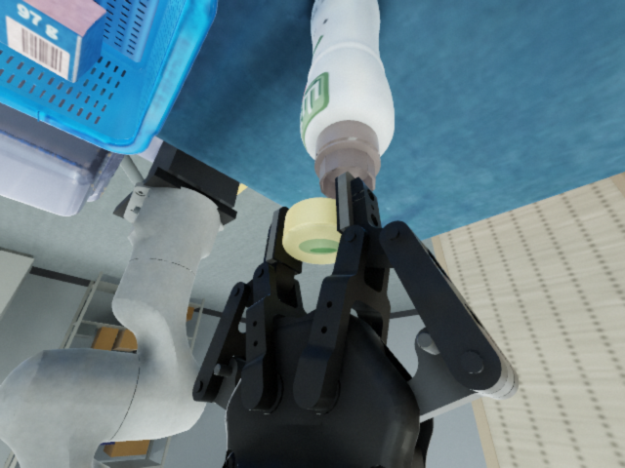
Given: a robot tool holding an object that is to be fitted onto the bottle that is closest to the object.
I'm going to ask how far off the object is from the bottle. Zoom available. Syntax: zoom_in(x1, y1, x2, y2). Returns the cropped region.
zoom_in(240, 90, 420, 270)
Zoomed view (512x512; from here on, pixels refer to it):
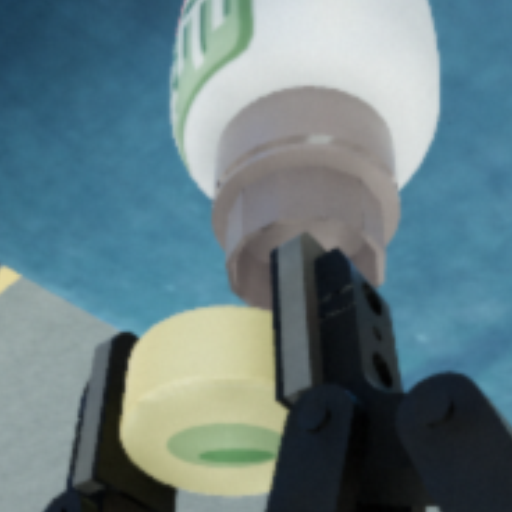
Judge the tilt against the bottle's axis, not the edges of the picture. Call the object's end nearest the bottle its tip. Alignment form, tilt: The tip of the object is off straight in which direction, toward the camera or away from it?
The tip is off straight by 5.2° away from the camera.
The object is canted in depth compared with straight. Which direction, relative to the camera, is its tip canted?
Away from the camera
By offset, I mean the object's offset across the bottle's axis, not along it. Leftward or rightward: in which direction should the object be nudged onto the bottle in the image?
Rightward
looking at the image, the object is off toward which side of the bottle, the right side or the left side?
the left side
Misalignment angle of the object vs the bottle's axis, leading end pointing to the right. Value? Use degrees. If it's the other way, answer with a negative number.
-0.8
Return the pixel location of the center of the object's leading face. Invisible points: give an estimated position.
(229, 370)
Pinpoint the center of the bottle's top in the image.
(304, 272)
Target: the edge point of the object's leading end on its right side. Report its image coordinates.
(331, 370)
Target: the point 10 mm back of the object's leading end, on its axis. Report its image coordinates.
(228, 411)
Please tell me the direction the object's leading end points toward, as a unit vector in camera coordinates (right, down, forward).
[0.04, -0.81, 0.58]
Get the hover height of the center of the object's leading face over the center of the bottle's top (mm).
26 mm
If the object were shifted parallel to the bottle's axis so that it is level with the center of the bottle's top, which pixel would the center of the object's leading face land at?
(233, 270)
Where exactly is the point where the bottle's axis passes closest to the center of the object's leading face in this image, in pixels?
(306, 373)
